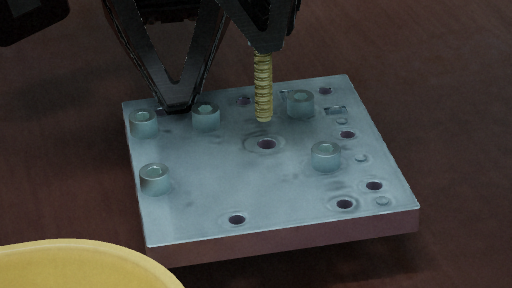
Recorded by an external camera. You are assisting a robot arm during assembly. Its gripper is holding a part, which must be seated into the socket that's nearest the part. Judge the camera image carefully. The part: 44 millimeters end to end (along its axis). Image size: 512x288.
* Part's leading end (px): [263, 118]
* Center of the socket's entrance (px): [267, 143]
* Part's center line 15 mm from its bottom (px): [263, 87]
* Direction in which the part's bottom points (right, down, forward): [0.02, 0.89, 0.45]
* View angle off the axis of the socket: 57°
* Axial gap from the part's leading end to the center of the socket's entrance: 7.7 mm
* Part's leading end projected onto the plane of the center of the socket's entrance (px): [264, 133]
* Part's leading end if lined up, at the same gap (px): [266, 128]
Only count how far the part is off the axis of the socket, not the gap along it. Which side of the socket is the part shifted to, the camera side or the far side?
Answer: The far side, 8.4 mm.
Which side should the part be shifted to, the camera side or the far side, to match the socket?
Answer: The camera side, 8.4 mm.
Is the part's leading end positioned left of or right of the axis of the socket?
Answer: Left
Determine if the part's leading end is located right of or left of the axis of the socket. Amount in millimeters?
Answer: 1.2 mm left
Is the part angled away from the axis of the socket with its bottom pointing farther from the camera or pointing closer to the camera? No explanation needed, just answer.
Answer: Closer
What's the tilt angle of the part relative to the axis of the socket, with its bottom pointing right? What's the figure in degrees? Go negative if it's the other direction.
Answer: -1
